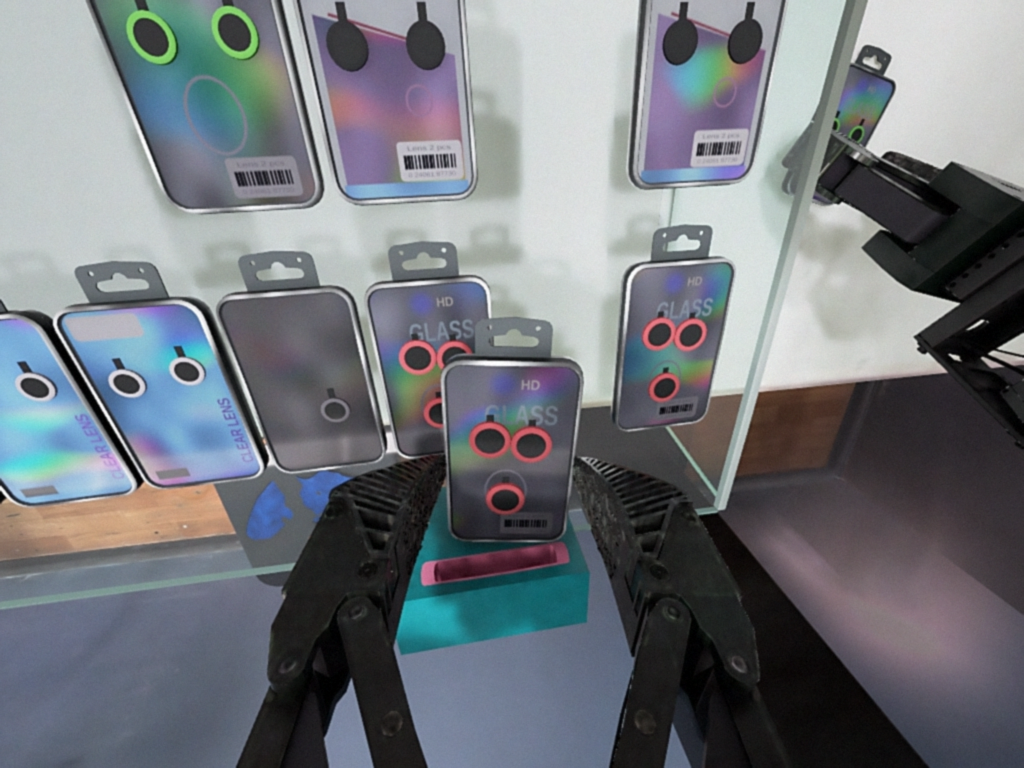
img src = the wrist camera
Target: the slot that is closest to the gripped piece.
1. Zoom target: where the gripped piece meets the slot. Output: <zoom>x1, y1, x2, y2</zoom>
<zoom>270, 260, 650, 640</zoom>
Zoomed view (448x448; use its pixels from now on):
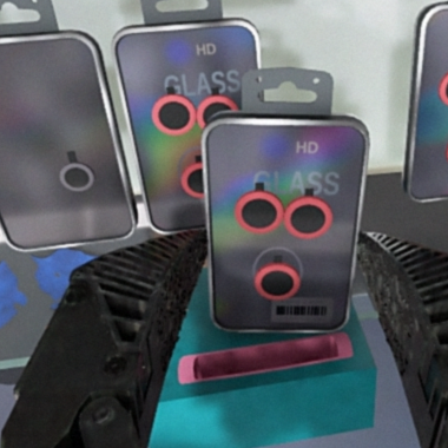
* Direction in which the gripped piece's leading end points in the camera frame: [-0.03, 0.90, 0.43]

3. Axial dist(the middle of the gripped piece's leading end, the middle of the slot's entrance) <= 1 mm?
No
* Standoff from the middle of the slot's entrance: 5.4 mm

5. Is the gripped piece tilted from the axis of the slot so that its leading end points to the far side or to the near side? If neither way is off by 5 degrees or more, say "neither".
neither
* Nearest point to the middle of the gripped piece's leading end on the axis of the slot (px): (265, 347)
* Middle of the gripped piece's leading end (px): (279, 325)

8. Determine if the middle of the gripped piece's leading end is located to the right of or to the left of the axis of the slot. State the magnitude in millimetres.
6.2 mm right

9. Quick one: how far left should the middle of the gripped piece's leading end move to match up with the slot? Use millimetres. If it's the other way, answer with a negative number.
6.2

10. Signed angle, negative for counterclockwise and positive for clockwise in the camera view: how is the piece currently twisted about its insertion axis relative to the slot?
7°

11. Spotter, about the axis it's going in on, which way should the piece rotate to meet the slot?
Counterclockwise
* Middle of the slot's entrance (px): (266, 357)
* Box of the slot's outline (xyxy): [193, 336, 337, 378]
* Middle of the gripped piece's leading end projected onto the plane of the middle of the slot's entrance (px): (280, 335)

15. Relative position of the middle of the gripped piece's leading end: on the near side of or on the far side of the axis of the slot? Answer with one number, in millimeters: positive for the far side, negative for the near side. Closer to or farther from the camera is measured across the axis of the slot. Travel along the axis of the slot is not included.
10.0

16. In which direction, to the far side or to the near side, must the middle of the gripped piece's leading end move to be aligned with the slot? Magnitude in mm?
10.0 mm to the near side

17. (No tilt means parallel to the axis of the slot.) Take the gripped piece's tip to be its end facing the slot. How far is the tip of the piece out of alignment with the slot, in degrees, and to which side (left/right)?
5 degrees, left
